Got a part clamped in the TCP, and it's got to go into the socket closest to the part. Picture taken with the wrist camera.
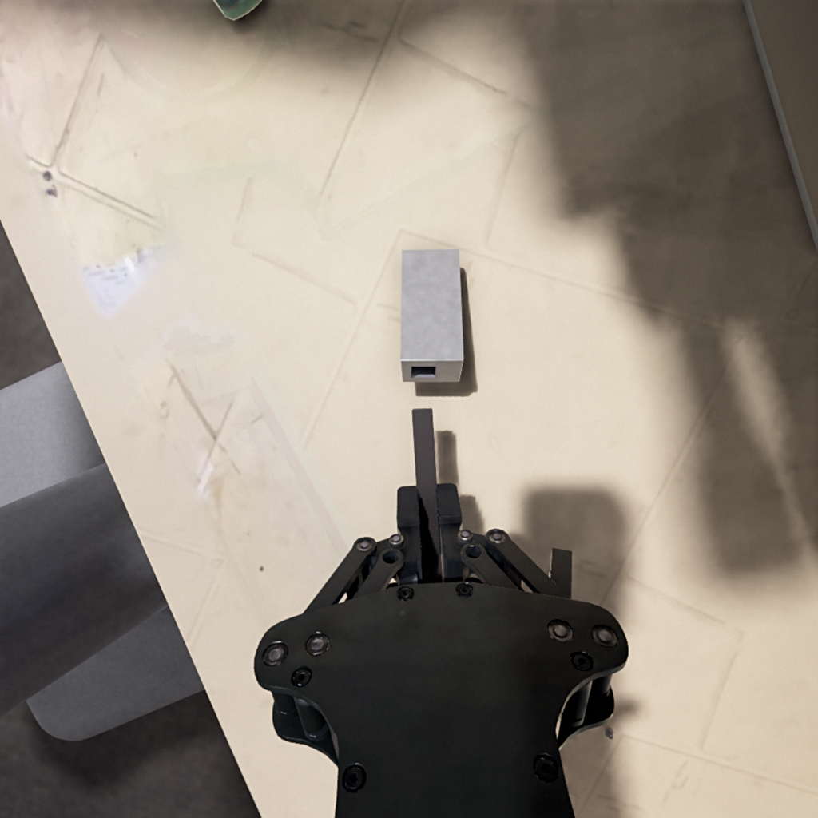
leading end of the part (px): (422, 408)
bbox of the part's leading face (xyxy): [411, 407, 432, 409]
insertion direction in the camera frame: [0.01, -0.94, 0.35]
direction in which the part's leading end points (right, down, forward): [-0.04, -1.00, -0.04]
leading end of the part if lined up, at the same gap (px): (423, 413)
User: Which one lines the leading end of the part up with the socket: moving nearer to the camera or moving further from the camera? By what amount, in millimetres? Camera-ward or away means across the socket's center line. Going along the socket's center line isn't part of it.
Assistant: further, 5.7 mm
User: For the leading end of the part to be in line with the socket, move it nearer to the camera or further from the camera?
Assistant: further
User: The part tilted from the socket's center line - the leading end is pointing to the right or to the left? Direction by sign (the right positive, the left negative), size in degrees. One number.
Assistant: -2
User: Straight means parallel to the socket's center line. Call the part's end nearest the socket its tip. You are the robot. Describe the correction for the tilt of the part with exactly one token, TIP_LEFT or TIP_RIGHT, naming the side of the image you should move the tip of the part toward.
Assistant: TIP_RIGHT
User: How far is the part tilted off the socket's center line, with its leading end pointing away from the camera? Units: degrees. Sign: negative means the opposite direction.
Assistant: -23
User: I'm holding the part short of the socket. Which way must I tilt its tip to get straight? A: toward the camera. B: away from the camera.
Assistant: B
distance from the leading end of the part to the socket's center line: 5.7 mm
